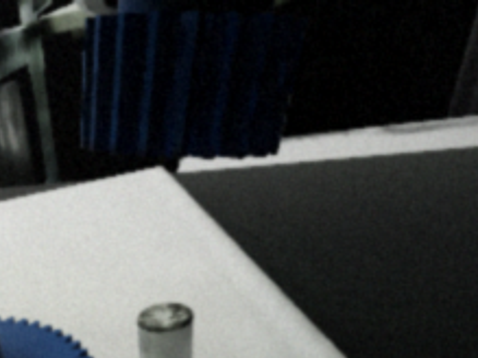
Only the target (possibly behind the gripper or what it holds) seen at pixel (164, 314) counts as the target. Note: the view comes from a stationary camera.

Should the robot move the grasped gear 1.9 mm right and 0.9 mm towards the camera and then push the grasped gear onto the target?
Not yet. That move goes the wrong way. Tilt the grasped gear's back end 9° left and 8° towards the camera, pivoting on its lower end. Shift the grasped gear 1.9 mm left and 0.9 mm towards the camera. Then slide it straight on.
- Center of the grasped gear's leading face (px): x=177, y=147
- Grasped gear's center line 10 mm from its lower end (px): x=192, y=27
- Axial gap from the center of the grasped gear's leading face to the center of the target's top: 18.9 mm
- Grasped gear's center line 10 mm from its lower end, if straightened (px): x=176, y=29
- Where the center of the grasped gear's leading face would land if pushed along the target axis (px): x=178, y=310
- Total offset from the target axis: 2.1 mm
